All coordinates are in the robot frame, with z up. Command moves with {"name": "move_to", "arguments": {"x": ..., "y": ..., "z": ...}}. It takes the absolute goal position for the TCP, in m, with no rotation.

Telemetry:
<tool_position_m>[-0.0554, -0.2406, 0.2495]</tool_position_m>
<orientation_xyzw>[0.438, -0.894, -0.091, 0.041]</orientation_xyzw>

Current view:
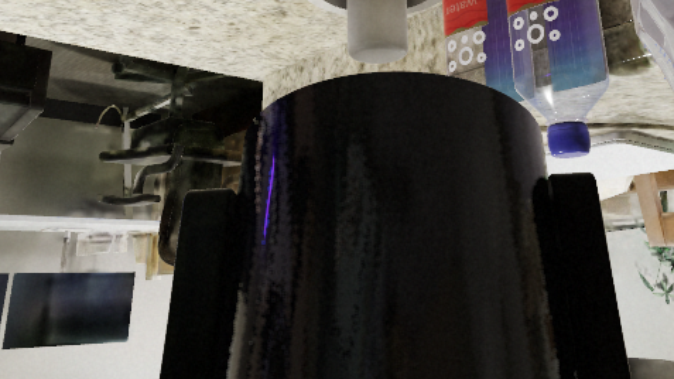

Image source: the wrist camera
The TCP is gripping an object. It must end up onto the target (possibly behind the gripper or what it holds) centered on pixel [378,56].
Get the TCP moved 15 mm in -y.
{"name": "move_to", "arguments": {"x": -0.0554, "y": -0.2556, "z": 0.2495}}
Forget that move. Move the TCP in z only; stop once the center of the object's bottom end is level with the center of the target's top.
{"name": "move_to", "arguments": {"x": -0.0554, "y": -0.2406, "z": 0.2293}}
